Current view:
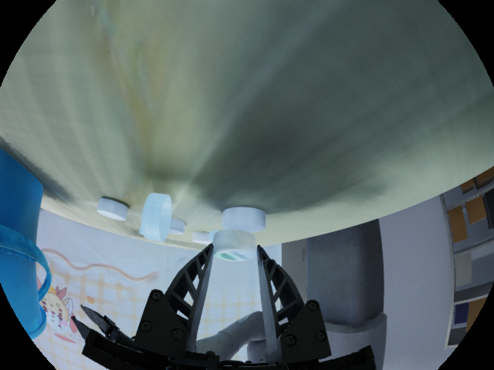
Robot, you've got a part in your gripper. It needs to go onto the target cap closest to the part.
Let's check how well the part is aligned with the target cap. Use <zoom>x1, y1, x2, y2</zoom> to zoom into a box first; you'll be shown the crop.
<zoom>150, 200, 270, 320</zoom>
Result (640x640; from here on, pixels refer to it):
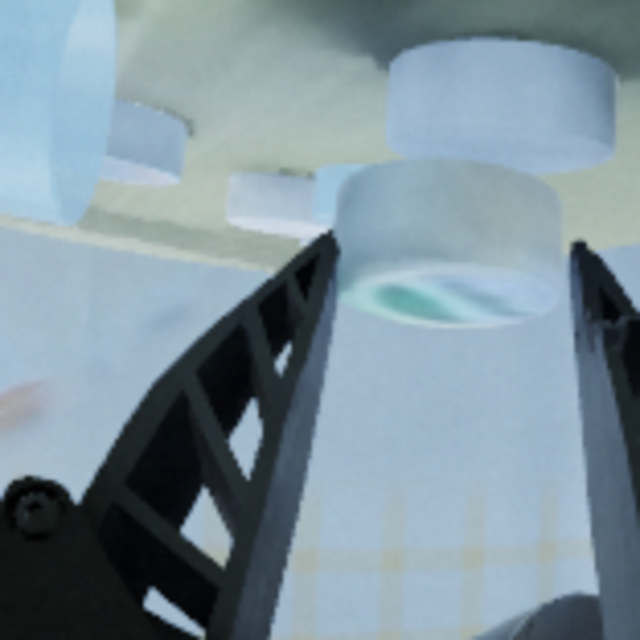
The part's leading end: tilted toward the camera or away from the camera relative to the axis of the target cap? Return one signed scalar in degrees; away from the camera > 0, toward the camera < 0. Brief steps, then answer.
If it were straight, the part would be seen about 81° from end-on
It's seen about 68° from end-on
Its rear end leans 81 - 68 = 13° toward the camera, so its leading end points away from the camera
So: +13
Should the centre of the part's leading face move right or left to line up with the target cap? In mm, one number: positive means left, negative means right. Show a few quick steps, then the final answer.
Leading end at [449, 203], target cap at [499, 155]
Gap along the axis ≈ 7.6 mm
Pushed straight on, it lands at [452, 153]
Its miss has a component of 47.1 px left
Scale that way ≈ 6.81 px/mm
Offset = 47.1 / 6.81 = 6.9 mm
So: -6.9
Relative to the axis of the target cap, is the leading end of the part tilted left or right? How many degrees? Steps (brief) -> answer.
Leading end at [449, 203]
10 mm back along its center line: [446, 268]
If it were straight, that would be at [445, 271]
The difference has a component of 0.9 px right
At about 7.06 px/mm, that's 0.9 / 7.06 = 0.1 mm
Its rear end leans asin(0.1 / 10) = 1° that way, so its leading end points left
So: left, 1 degree
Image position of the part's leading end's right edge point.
[562, 208]
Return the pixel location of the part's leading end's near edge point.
[449, 156]
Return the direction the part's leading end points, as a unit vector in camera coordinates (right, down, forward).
[0.02, -0.78, 0.63]
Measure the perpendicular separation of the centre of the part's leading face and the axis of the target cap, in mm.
6.9 mm
